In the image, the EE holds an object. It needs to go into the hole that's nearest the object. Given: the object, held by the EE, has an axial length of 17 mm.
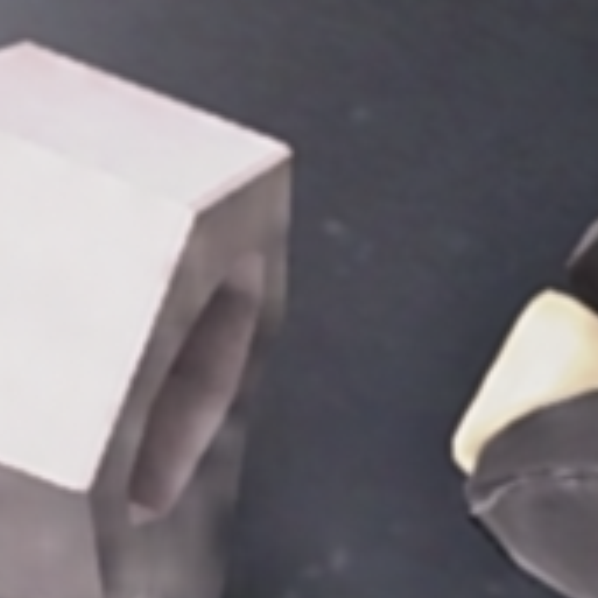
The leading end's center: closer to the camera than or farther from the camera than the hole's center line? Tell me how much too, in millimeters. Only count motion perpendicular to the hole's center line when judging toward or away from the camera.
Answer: Farther, 9 mm
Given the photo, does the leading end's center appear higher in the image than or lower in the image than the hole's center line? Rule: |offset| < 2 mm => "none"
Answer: Higher
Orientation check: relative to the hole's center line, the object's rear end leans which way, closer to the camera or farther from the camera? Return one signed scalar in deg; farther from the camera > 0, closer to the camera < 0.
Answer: 9
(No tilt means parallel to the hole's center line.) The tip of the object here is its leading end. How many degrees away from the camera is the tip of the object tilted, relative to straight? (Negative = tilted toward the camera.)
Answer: -9°
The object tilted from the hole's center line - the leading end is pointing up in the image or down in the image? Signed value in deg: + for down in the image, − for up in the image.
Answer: -10
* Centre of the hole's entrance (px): (200, 390)
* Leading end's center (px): (494, 369)
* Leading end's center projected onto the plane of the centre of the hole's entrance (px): (274, 283)
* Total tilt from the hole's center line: 14°
